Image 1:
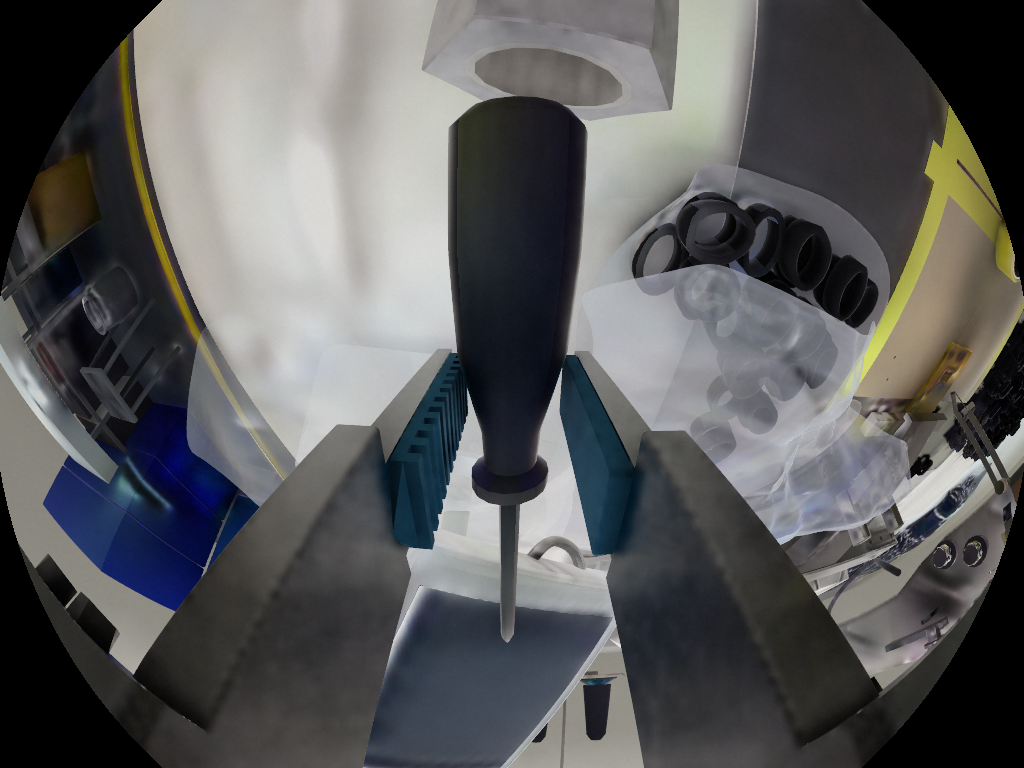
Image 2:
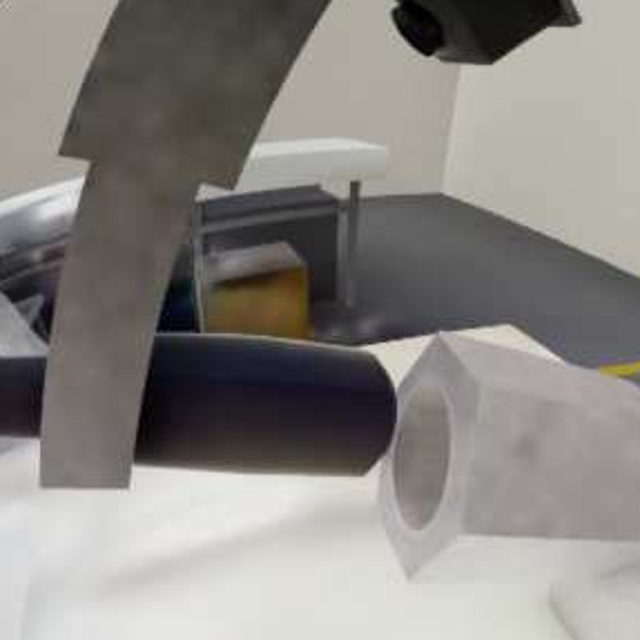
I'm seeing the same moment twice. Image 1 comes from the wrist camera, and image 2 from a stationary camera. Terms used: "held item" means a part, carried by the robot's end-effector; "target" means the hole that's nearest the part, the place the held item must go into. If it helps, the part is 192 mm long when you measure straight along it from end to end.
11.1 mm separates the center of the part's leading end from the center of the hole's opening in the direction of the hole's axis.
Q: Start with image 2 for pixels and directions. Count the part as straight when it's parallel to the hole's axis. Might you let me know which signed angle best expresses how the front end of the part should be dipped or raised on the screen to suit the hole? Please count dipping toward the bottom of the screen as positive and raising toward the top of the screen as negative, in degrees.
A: +2°

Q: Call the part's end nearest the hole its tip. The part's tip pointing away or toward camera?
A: away

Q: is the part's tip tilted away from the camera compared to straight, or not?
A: yes
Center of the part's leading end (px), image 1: (521, 111)
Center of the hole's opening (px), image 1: (549, 80)
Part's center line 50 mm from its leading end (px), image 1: (516, 339)
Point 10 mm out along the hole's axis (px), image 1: (544, 118)
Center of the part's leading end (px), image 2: (376, 416)
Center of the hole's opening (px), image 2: (419, 456)
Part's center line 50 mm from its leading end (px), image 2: (153, 402)
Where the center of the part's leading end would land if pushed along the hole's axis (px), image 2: (421, 422)
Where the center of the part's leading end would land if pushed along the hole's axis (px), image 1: (528, 66)
